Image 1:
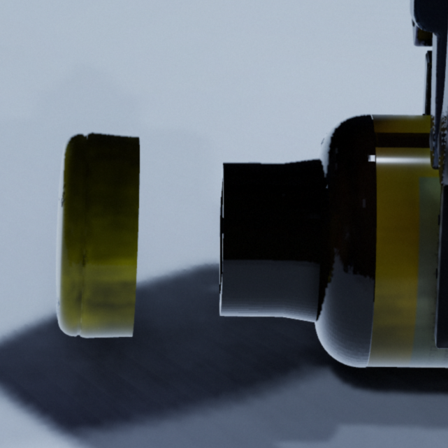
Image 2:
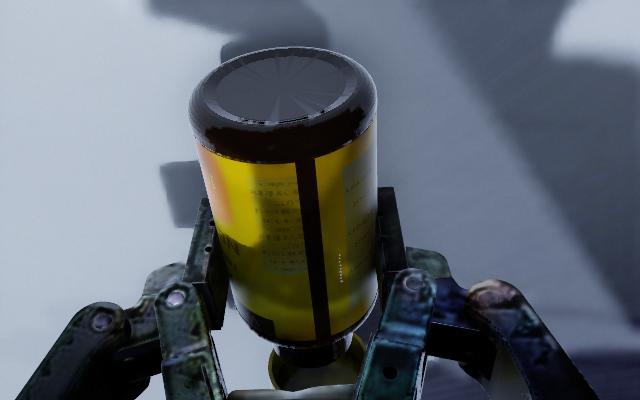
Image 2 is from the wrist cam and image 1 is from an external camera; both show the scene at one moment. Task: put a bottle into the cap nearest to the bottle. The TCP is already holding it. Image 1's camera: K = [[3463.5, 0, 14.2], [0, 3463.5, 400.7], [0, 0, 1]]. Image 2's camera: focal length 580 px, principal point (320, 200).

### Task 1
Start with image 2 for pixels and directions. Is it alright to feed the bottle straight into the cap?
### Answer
Yes. It's lined up and straight, so guide it straight in.
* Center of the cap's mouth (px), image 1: (135, 236)
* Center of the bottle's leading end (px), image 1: (221, 238)
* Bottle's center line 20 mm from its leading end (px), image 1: (322, 240)
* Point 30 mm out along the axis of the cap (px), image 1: (286, 241)
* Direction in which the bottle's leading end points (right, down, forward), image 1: [-1.00, -0.02, 0.04]
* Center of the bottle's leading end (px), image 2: (311, 333)
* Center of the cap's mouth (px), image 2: (318, 361)
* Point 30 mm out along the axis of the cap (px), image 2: (310, 310)
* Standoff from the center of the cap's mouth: 17.1 mm
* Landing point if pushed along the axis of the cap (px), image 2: (316, 361)
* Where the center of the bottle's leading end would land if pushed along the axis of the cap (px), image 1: (135, 235)
